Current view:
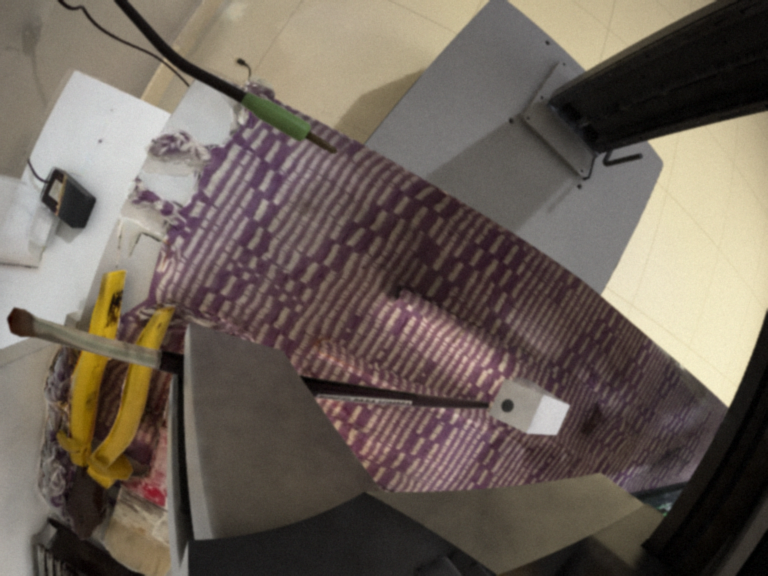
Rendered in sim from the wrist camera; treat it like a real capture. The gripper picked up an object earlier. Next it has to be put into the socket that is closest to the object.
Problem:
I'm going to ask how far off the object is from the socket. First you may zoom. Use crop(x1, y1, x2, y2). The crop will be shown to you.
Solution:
crop(440, 350, 540, 450)
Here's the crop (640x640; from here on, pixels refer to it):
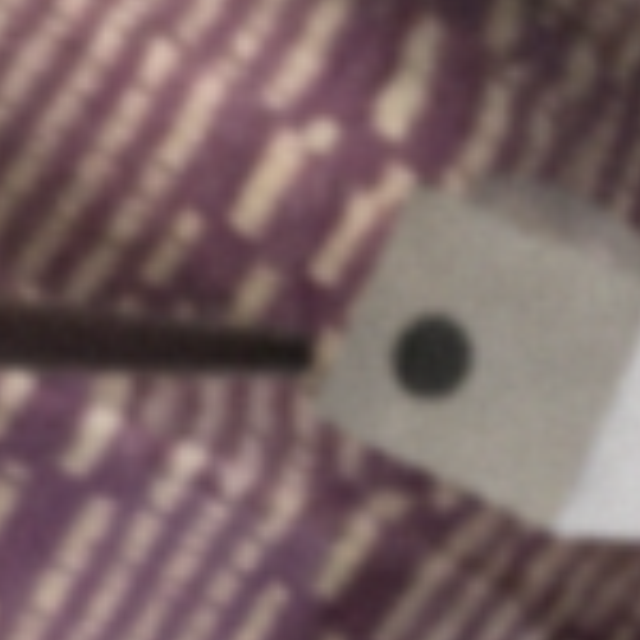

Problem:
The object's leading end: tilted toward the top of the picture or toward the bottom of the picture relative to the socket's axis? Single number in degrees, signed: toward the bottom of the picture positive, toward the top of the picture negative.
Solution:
-5

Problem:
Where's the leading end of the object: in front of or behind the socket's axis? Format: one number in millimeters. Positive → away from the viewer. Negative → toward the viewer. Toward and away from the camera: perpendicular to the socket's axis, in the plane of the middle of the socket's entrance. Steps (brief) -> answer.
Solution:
Leading end at [303, 354], socket at [431, 357]
Gap along the axis ≈ 1.1 mm
Pushed straight in, it lands at [309, 355]
Its miss has a component of 118.2 px away from the viewer
Scale that way ≈ 12.87 px/mm
Offset = 118.2 / 12.87 = 9.2 mm
So: 9.2

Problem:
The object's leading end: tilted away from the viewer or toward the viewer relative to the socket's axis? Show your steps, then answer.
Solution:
Leading end at [303, 354]
20 mm back along its center line: [148, 345]
If it were straight, that would be at [180, 325]
The difference has a component of 26.7 px away from the viewer
At about 13.68 px/mm, that's 26.7 / 13.68 = 2.0 mm
Its back end leans asin(2.0 / 20) = 6° that way, so its leading end points toward the viewer
So: toward

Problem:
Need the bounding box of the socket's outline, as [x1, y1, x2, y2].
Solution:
[395, 318, 468, 396]

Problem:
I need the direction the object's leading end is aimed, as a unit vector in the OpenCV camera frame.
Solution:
[0.71, 0.27, 0.65]
